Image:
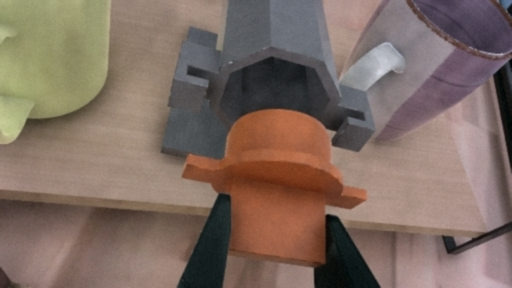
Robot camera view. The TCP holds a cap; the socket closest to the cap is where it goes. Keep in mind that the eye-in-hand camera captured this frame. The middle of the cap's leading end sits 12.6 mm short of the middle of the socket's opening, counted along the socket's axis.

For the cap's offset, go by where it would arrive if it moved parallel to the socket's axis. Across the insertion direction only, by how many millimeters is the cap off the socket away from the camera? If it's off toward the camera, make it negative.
+5 mm
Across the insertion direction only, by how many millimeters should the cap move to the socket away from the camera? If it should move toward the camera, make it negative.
-5 mm
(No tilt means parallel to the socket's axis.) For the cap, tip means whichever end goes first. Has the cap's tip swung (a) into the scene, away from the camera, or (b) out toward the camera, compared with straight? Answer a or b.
b
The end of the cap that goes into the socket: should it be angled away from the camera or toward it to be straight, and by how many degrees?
Away from the camera, 14°
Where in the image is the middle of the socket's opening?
(274, 102)
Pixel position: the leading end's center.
(279, 134)
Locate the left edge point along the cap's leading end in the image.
(230, 133)
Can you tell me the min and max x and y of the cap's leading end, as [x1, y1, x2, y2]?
[230, 107, 328, 156]
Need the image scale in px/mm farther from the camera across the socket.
1.9
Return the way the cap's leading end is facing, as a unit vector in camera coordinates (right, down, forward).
[0.08, -0.88, 0.47]
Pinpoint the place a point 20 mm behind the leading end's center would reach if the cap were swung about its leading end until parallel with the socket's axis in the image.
(280, 177)
